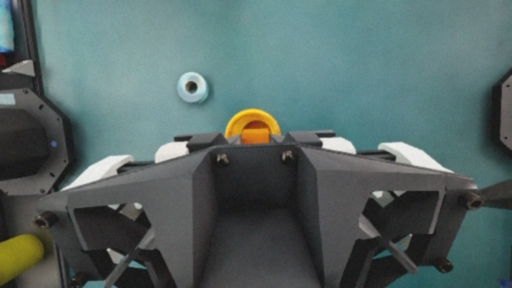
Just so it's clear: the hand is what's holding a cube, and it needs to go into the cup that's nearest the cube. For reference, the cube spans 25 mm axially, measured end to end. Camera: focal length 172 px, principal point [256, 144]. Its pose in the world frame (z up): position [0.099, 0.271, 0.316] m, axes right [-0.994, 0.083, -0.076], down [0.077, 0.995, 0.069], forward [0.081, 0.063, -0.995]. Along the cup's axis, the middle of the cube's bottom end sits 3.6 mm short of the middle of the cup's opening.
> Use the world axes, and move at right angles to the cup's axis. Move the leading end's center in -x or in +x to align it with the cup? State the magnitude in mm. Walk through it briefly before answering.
Move right ≈ -4.2 mm, along [-1.00, 0.08, 0.00]
Move down in the image ≈ -2.8 mm, along [0.08, 1.00, 0.00]
x: -4.2 × -1.0 + -2.8 × 0.08 = 4.0 mm
Answer: +x, 4.0 mm

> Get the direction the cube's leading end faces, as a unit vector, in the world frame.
[0.05, -0.15, -0.99]

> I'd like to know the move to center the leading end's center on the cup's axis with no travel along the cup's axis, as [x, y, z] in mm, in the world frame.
[3.9, -3.2, 0.0]

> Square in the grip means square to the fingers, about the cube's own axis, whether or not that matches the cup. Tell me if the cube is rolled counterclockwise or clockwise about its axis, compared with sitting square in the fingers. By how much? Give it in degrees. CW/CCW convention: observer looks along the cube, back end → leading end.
0°

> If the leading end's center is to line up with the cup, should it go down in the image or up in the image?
Up

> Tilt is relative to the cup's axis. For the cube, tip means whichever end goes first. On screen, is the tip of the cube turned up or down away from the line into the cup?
up

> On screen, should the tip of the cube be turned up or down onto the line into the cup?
down

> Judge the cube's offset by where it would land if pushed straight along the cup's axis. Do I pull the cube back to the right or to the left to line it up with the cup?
left

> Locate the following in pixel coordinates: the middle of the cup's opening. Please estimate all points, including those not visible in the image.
[252, 137]

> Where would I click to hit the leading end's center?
[256, 140]

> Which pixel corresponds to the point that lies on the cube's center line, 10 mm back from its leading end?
[255, 142]

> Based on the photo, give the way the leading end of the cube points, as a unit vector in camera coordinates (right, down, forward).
[0.02, -0.21, 0.98]

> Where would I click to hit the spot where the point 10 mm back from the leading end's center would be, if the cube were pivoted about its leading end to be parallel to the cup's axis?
[255, 141]

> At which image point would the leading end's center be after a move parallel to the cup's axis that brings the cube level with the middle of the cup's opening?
[256, 140]
